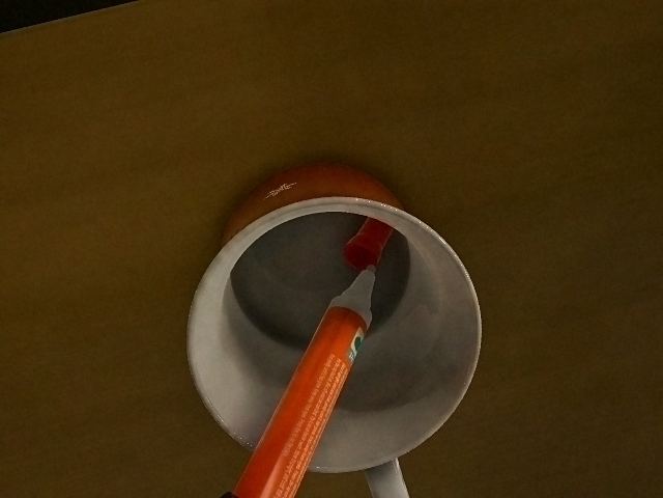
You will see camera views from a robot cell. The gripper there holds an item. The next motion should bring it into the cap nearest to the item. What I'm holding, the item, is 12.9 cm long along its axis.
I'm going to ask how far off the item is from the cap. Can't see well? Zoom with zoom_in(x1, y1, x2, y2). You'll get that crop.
zoom_in(330, 240, 440, 350)
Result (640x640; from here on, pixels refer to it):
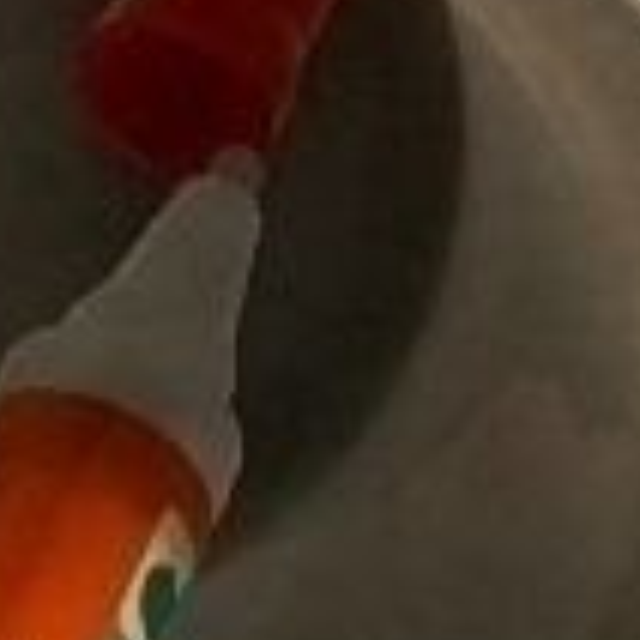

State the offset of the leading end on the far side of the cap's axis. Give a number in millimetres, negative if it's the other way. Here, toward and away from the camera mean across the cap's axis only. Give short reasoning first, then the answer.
Leading end at (242, 158), cap at (173, 102)
Gap along the axis ≈ 4.4 mm
Pushed straight in, it lands at (266, 117)
Its miss has a component of 34.7 px toward the camera
Scale that way ≈ 9.48 px/mm
Offset = 34.7 / 9.48 = 3.7 mm
Answer: -3.7

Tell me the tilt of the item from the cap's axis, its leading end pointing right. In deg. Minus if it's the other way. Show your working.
Leading end at (242, 158)
30 mm back along its center line: (91, 476)
If it were straight, that would be at (62, 465)
The difference has a component of 30.3 px right
At about 15.92 px/mm, that's 30.3 / 15.92 = 1.9 mm
Its tail end leans asin(1.9 / 30) = 4° that way, so its leading end points left
Answer: -4

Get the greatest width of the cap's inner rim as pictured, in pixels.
178 px

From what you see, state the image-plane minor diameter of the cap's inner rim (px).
118 px

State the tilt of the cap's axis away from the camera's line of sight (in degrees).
48°

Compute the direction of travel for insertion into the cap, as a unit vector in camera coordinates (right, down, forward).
[0.43, -0.62, 0.65]

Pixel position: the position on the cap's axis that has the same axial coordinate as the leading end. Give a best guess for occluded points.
(148, 142)
